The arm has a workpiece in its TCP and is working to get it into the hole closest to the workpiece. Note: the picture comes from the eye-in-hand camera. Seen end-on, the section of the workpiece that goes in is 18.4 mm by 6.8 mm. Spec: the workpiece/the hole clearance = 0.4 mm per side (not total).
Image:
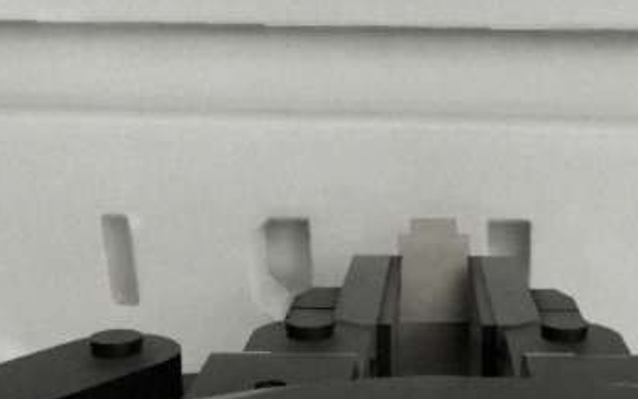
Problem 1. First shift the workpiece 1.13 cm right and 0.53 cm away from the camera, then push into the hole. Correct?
Not yet. Swing the workpiece's rear end 6° left, pivoting on its leading end. Then make that move, and guide it straight in.

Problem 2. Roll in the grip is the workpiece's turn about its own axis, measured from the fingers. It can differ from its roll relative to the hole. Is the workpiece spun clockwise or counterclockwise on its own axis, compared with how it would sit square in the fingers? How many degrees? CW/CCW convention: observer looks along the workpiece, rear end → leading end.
Counterclockwise, 1°
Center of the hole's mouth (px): (506, 275)
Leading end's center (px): (433, 275)
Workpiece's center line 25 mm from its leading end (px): (435, 353)
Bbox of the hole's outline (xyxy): [483, 219, 531, 328]
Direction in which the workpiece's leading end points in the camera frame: [-0.04, -0.43, 0.90]
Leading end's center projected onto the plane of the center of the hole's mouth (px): (442, 235)
